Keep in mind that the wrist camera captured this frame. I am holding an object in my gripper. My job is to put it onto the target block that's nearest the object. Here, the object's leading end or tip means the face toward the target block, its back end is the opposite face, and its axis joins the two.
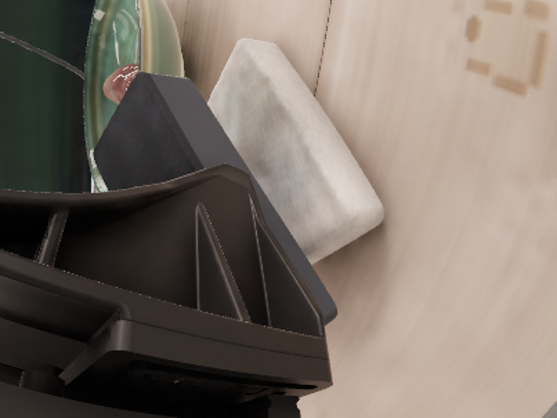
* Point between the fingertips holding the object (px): (200, 208)
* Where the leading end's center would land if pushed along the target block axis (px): (252, 211)
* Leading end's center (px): (216, 215)

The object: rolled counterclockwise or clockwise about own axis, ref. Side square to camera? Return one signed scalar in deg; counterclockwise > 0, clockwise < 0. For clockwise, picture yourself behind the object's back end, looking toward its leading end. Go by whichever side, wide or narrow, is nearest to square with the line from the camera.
27

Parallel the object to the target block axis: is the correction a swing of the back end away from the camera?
Yes

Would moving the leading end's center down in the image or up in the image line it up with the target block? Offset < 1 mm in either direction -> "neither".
Up

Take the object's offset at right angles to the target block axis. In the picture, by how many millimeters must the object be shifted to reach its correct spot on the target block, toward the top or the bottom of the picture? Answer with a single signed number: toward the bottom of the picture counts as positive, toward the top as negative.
-23.6 mm
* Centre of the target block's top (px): (252, 159)

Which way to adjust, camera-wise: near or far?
Near.

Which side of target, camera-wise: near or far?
Far.
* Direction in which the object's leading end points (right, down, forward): [0.75, -0.11, 0.65]
